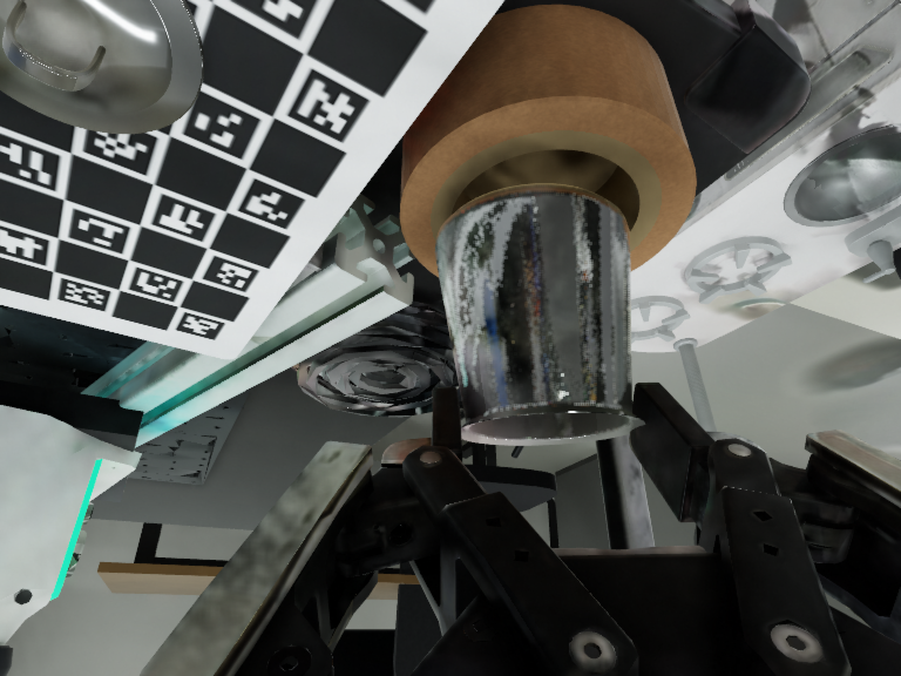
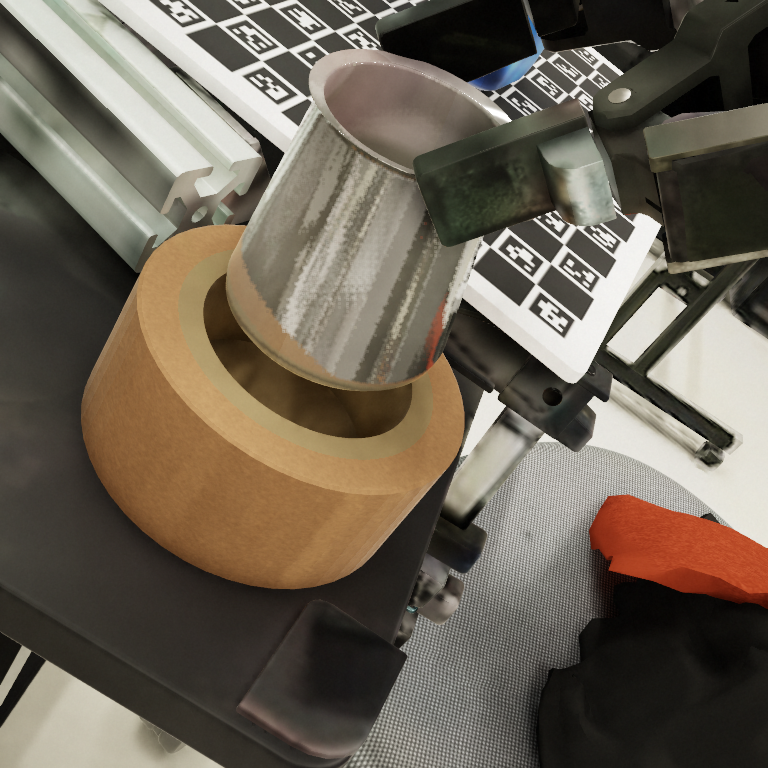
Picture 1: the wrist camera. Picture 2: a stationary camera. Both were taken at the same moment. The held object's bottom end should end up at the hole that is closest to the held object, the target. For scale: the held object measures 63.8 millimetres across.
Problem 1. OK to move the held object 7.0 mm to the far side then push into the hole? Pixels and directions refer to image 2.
No. That move goes the wrong way. Swing the held object's tail end 8.4 degrees right and 5.0 degrees to the far side, pivoting on its leading end. Shift the held object 7.0 mm to the near side. Then push it straight in.
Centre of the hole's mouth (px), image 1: (543, 221)
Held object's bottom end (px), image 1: (528, 231)
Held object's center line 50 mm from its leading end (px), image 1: (539, 373)
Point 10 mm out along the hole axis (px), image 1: (546, 244)
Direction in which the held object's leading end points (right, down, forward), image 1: [-0.02, -0.94, 0.34]
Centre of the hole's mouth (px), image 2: (312, 347)
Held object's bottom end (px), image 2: (331, 318)
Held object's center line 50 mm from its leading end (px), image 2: (393, 172)
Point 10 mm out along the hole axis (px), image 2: (328, 322)
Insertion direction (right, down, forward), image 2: [-0.49, 0.65, 0.58]
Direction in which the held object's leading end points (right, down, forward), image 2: [-0.34, 0.68, 0.65]
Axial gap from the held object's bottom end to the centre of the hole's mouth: 6.9 mm
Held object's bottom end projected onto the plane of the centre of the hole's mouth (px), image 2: (320, 335)
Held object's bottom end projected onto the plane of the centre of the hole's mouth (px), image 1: (527, 215)
